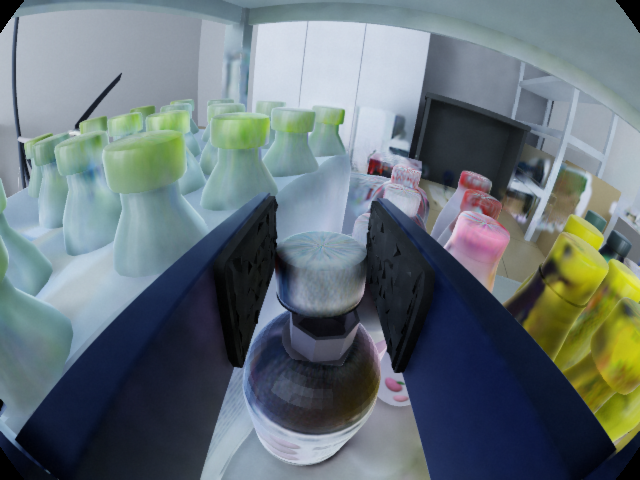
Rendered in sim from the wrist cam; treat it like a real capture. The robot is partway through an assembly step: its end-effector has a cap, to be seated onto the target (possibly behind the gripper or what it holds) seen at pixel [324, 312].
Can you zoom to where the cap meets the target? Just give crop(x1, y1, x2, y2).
crop(240, 220, 380, 360)
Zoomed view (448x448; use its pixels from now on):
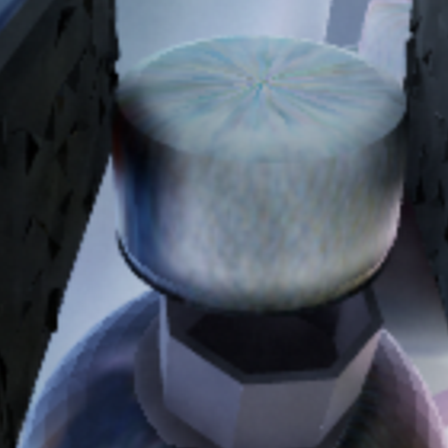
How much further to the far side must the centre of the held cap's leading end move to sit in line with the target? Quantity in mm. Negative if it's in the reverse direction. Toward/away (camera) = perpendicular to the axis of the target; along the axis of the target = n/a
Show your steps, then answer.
Lower end at [255, 227], target at [271, 296]
Gap along the axis ≈ 6.4 mm
Pushed straight on, it lands at [250, 265]
Its miss has a component of 27.4 px to the far side
Scale that way ≈ 6.16 px/mm
Offset = 27.4 / 6.16 = 4.4 mm
Answer: -4.4
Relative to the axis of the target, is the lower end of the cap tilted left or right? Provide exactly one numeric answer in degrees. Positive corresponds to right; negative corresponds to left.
+6
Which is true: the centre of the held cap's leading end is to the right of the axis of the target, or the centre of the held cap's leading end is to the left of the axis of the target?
left
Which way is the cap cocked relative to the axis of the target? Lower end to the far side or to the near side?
near side
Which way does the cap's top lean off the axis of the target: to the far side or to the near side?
far side
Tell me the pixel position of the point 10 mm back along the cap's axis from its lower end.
[258, 151]
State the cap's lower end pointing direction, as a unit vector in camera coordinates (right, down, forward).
[-0.03, 0.91, 0.40]
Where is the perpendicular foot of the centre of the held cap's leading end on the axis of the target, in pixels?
[278, 258]
